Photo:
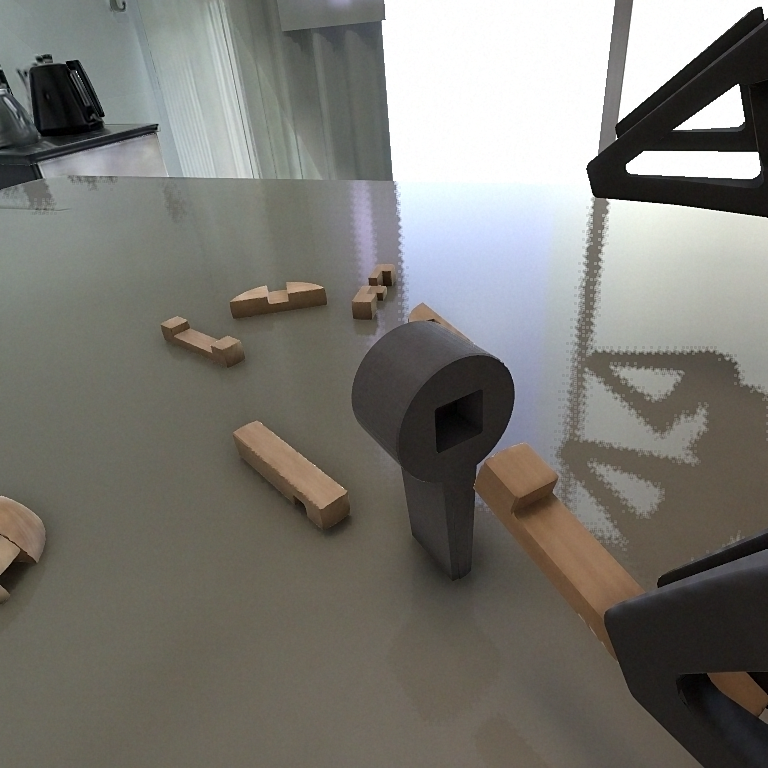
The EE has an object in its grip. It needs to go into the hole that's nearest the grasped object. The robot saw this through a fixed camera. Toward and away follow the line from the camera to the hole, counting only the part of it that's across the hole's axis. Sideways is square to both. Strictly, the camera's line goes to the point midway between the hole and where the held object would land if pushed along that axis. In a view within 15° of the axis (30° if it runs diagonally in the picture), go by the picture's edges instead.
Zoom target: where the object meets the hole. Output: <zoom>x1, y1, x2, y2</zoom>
<zoom>370, 340, 670, 640</zoom>
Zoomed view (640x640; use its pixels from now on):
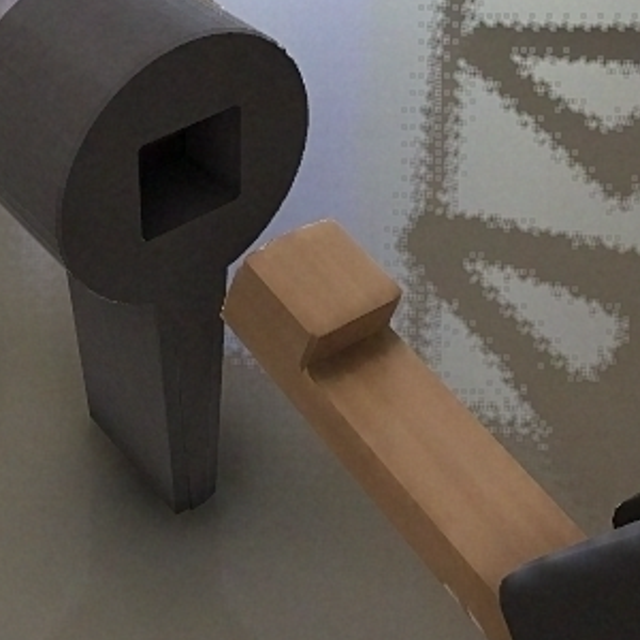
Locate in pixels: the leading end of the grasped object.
(268, 259)
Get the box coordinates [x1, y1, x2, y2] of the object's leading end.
[213, 205, 324, 312]
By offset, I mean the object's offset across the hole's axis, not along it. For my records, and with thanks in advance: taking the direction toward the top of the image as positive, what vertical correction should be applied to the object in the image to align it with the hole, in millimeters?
+2.0 mm
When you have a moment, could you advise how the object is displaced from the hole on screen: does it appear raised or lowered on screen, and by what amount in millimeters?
Lowered, 2.0 mm
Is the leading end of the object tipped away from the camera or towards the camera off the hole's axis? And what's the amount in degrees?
11° towards
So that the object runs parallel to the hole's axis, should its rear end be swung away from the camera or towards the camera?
towards
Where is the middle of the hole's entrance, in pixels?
(191, 173)
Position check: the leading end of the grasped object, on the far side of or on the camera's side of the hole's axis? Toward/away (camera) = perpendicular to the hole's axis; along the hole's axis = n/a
camera's side
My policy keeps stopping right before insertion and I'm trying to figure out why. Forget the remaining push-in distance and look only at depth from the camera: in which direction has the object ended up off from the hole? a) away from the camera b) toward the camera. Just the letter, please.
b
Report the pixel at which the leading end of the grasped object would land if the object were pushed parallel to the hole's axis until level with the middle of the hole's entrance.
(172, 182)
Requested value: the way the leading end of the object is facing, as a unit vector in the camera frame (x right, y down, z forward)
[-0.51, -0.62, 0.60]
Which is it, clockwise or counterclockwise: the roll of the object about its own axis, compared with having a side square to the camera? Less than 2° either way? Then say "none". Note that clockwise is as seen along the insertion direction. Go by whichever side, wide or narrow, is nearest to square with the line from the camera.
clockwise
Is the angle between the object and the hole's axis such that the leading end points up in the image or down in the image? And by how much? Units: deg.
9° up
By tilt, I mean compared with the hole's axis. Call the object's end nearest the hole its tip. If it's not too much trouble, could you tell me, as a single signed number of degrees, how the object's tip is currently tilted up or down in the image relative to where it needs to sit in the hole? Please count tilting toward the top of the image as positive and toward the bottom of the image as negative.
+9°
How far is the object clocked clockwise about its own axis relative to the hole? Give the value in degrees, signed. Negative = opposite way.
3
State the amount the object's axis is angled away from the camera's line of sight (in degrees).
66
